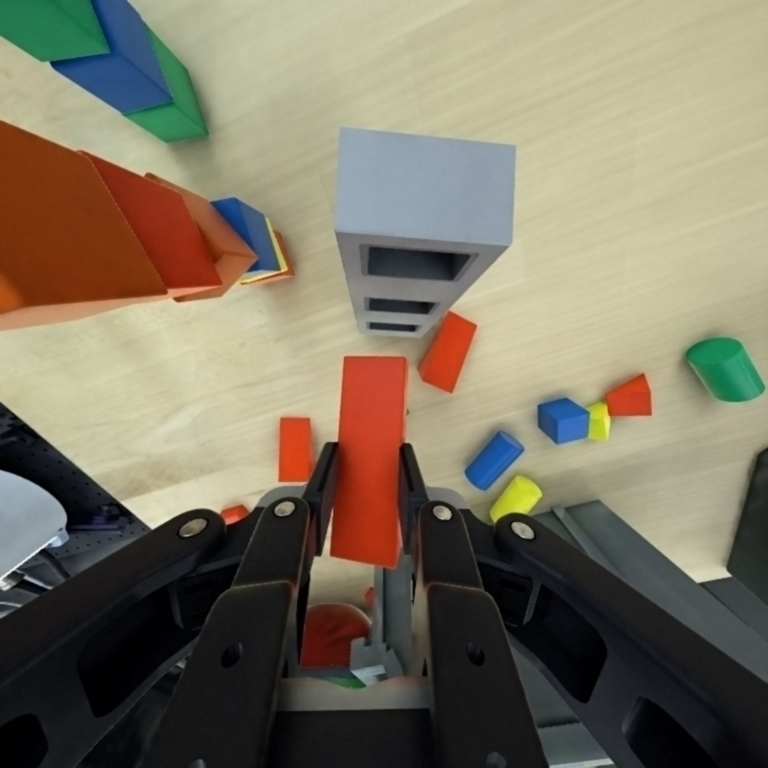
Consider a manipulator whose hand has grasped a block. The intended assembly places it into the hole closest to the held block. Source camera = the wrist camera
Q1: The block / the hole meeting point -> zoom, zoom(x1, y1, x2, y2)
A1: zoom(180, 250, 570, 640)
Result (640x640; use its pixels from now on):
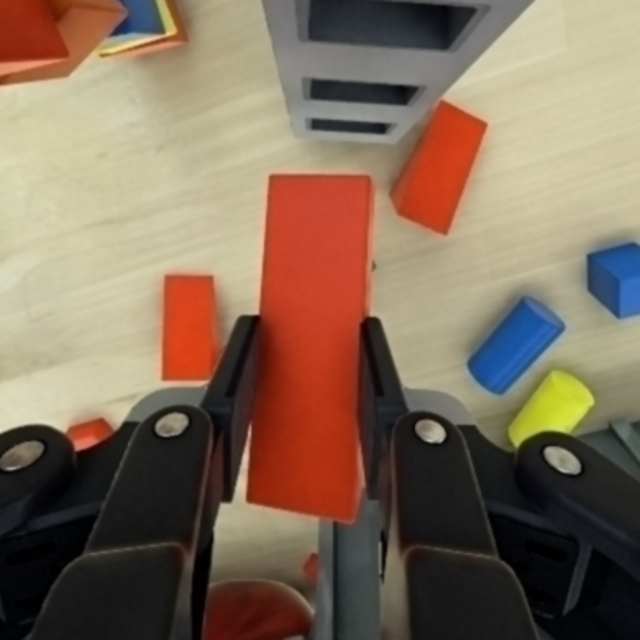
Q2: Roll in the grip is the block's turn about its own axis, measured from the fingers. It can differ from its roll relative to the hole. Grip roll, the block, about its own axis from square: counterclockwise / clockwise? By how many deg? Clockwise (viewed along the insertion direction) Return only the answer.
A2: Counterclockwise, 14.8 degrees
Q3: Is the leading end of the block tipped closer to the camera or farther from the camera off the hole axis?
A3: Farther
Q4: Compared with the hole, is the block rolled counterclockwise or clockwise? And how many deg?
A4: Counterclockwise, 14.9 degrees
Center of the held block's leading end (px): [323, 179]
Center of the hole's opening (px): [361, 93]
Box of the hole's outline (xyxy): [309, 79, 420, 105]
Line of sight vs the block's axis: 78.4 degrees
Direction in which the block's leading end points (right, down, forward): [0.05, -0.99, 0.10]
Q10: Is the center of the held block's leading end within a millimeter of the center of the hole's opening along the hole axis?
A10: No
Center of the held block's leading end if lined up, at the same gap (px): [357, 182]
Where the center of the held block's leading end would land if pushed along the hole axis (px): [328, 87]
